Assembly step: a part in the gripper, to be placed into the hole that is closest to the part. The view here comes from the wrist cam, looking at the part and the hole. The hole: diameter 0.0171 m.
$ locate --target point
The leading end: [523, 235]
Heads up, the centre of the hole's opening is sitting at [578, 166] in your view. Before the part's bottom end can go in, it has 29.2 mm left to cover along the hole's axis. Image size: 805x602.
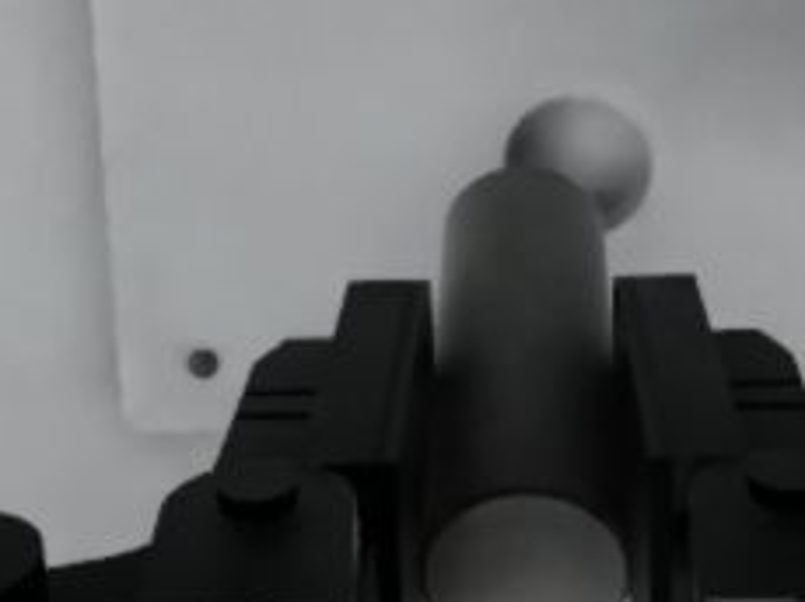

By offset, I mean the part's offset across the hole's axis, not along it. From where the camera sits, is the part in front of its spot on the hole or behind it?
in front
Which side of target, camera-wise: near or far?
Near.
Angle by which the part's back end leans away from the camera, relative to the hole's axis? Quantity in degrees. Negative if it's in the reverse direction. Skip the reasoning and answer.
+12
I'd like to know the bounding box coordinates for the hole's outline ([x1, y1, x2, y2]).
[503, 94, 652, 237]
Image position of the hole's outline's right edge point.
[653, 166]
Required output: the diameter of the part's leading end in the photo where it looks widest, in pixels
162
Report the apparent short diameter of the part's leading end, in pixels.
139
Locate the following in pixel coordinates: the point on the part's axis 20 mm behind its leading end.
[524, 350]
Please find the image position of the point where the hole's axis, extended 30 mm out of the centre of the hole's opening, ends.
[582, 256]
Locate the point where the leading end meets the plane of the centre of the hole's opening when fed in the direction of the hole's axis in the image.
[527, 150]
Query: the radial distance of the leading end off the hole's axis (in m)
0.0062
